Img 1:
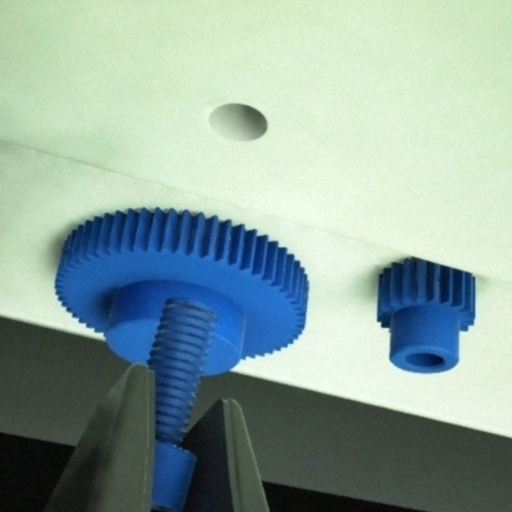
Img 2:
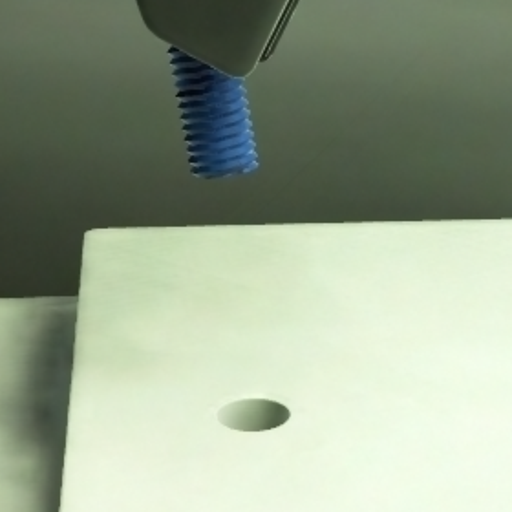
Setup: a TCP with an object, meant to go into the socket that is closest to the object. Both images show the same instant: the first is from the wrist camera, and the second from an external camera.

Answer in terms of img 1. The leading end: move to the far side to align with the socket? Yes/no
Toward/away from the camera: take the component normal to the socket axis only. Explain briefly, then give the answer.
Img 1: leading end at [192, 308], socket at [237, 124]
Img 2: leading end at [225, 170], socket at [253, 413]
Let g be the gap along the axis, d the offset away from img 1's camera, and s the offset to the right in img 1
s ≈ -2.4 mm
In img 1 it looks 26.1 mm out along the axis: 0.78 g + 0.62 d + 0.01 s = 26.1
In img 2 it looks -3.4 mm across the axis (right is positive): -0.95 d + 0.3 s = -3.4
Solving: g = 31.2 mm, d = 2.8 mm
Answer: no

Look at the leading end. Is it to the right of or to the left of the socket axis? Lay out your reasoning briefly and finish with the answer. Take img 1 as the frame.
Leading end at [192, 308], socket at [237, 124]
Gap along the axis ≈ 31.2 mm
Pushed straight in, it lands at [220, 132]
Its miss has a component of 15.5 px left
Scale that way ≈ 6.38 px/mm
Offset = 15.5 / 6.38 = 2.4 mm
Answer: left

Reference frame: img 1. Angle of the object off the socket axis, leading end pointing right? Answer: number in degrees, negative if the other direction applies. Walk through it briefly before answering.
Leading end at [192, 308]
10 mm back along its center line: [173, 374]
If it were straight, that would be at [181, 373]
The difference has a component of 8.4 px left
At about 7.24 px/mm, that's 8.4 / 7.24 = 1.2 mm
Its rear end leans asin(1.2 / 10) = 7° that way, so its leading end points right
Answer: 7

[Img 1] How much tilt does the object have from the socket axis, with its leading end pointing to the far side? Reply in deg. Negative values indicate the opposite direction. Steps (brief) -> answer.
Leading end at [192, 308]
10 mm back along its center line: [173, 374]
If it were straight, that would be at [181, 373]
The difference has a component of 3.6 px to the far side
At about 2.54 px/mm, that's 3.6 / 2.54 = 1.4 mm
Its rear end leans asin(1.4 / 10) = 8° that way, so its leading end points to the near side
Answer: -8
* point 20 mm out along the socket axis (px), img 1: [221, 234]
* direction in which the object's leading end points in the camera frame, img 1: [0.26, -0.93, 0.27]
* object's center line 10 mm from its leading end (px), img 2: [209, 86]
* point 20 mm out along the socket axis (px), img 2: [253, 263]
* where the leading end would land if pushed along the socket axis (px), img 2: [226, 408]

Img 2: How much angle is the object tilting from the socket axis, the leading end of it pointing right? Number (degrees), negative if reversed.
10

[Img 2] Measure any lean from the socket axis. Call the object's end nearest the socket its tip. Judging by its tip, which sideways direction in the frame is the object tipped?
Right

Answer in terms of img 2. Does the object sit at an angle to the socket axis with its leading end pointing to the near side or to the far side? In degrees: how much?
near side, 4°

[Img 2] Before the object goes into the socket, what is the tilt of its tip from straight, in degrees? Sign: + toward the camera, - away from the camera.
+4°
